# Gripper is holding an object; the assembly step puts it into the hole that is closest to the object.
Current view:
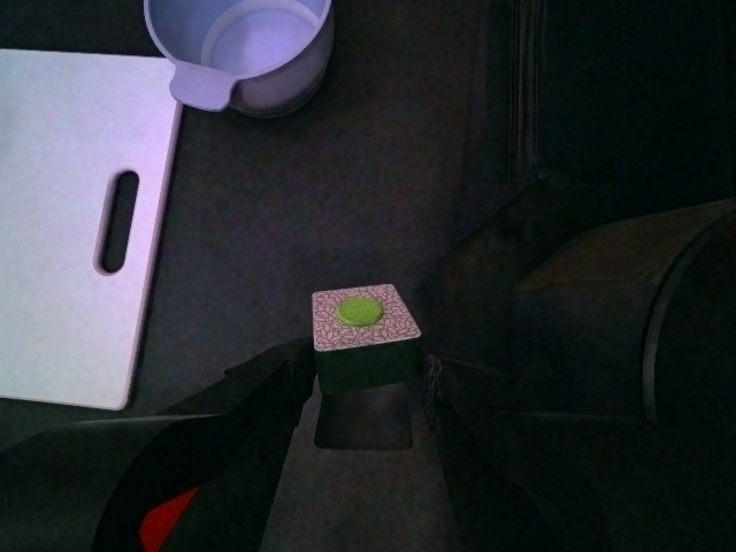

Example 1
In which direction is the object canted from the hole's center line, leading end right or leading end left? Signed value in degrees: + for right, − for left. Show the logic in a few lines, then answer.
Leading end at [362, 351]
20 mm back along its center line: [361, 313]
If it were straight, that would be at [360, 314]
The difference has a component of 0.8 px right
At about 2.55 px/mm, that's 0.8 / 2.55 = 0.3 mm
Its rear end leans asin(0.3 / 20) = 1° that way, so its leading end points left
Final answer: -1

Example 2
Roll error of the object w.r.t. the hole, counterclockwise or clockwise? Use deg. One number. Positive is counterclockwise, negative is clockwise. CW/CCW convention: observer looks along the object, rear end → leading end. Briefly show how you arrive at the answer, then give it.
Across its leading end, its midline runs from [318, 358] to [403, 345]
Matched to the hole, that would run from [318, 351] to [405, 352]
So it's rolled about 13° counterclockwise
Final answer: 13

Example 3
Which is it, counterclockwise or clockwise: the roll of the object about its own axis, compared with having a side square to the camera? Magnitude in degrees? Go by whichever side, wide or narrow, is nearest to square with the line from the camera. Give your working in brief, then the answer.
Across its leading end, its midline runs from [318, 358] to [403, 345]
Square to the camera, that would run from [318, 353] to [405, 350]
So it's rolled about 10° counterclockwise
Final answer: counterclockwise, 10°

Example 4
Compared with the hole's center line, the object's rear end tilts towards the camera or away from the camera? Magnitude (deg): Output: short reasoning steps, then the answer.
Leading end at [362, 351]
20 mm back along its center line: [361, 313]
If it were straight, that would be at [360, 314]
The difference has a component of 0.5 px away from the camera
At about 1.55 px/mm, that's 0.5 / 1.55 = 0.3 mm
Its rear end leans asin(0.3 / 20) = 1° that way, so its leading end points towards the camera
Final answer: away, 1°

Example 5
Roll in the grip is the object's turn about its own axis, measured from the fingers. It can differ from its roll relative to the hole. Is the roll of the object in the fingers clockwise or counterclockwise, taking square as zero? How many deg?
counterclockwise, 12°

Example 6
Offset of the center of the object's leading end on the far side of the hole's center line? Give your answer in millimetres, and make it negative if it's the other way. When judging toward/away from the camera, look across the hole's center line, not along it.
3.3
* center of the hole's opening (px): [364, 401]
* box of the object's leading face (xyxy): [316, 319, 419, 398]
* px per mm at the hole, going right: 2.1
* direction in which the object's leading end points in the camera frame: [0.01, 0.89, 0.47]
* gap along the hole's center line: 28.8 mm
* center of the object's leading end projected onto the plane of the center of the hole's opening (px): [363, 395]
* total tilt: 1°
